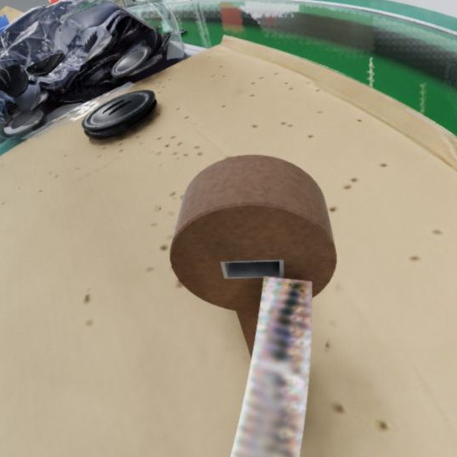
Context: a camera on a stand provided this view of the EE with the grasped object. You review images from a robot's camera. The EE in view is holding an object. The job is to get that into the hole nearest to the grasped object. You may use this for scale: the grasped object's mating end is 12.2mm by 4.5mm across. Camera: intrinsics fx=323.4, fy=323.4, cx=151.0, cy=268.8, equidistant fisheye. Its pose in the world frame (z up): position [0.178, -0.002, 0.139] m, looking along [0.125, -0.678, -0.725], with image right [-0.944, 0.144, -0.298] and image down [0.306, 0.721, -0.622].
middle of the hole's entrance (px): [252, 269]
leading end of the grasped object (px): [288, 282]
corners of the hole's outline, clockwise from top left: [224, 262], [279, 261], [279, 276], [227, 277]
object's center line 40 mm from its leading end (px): [265, 449]
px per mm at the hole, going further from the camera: 2.5
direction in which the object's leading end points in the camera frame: [0.30, -0.77, 0.56]
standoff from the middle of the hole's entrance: 0.25 cm
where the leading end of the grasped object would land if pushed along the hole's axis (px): [287, 273]
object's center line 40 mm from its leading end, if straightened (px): [281, 451]

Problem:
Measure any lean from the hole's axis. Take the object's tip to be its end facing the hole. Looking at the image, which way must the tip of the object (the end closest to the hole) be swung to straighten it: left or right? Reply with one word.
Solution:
left

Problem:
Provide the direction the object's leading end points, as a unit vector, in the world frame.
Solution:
[-0.45, -0.89, -0.02]

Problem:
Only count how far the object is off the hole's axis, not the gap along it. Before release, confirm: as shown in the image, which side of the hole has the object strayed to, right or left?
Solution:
Right

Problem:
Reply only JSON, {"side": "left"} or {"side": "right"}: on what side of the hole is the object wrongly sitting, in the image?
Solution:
{"side": "right"}

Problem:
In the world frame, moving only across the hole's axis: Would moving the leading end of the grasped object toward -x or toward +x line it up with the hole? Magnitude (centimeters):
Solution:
+x, 0.83 cm

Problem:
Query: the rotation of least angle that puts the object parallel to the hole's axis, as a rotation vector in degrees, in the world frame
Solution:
[-1, 0, 5]
